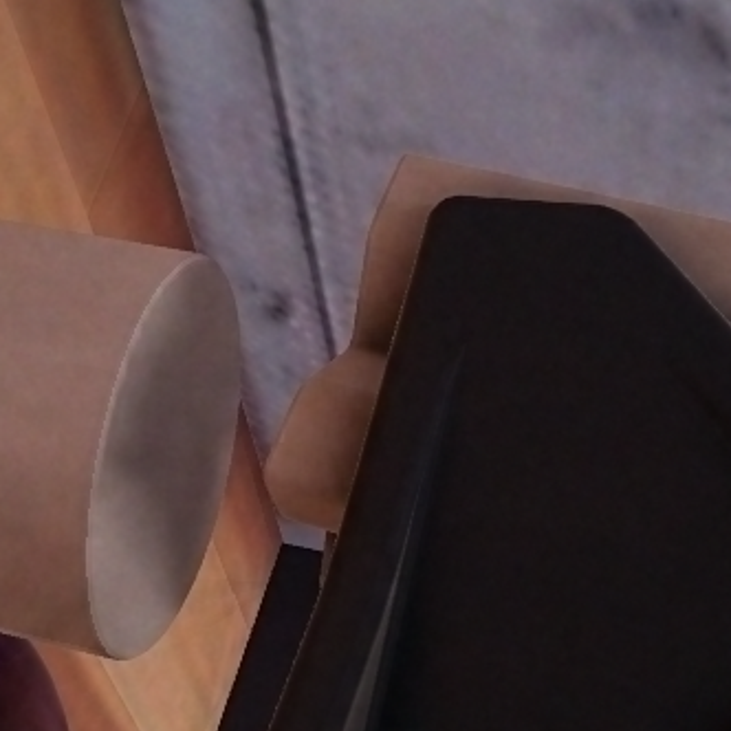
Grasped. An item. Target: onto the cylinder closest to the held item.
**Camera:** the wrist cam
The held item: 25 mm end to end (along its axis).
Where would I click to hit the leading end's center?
(368, 394)
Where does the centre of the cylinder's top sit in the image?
(174, 459)
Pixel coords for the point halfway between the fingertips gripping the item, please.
(557, 305)
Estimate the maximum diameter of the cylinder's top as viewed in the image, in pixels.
417
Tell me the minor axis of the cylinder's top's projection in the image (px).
130
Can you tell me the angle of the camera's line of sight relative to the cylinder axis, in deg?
72
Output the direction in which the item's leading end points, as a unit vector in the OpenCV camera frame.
[-0.90, -0.24, 0.37]
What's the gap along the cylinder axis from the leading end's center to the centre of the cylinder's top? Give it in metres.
0.012 m
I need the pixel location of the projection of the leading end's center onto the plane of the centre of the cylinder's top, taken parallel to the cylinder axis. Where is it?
(201, 363)
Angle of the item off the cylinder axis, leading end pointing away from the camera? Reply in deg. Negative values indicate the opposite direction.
6
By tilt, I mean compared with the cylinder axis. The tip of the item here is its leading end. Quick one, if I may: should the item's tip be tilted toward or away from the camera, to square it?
Toward
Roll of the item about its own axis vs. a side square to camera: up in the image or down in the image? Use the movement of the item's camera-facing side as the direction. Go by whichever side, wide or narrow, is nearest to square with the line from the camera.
up
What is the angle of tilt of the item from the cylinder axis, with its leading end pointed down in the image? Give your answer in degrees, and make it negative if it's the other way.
-4
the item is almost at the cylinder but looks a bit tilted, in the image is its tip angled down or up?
its tip is angled up.
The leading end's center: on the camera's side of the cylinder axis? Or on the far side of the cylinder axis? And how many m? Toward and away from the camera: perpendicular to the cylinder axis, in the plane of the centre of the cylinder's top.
0.002 m to the far side
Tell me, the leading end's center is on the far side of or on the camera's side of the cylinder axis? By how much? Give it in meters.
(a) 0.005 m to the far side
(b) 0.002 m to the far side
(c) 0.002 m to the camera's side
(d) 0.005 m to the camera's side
b
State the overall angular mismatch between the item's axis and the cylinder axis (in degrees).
7
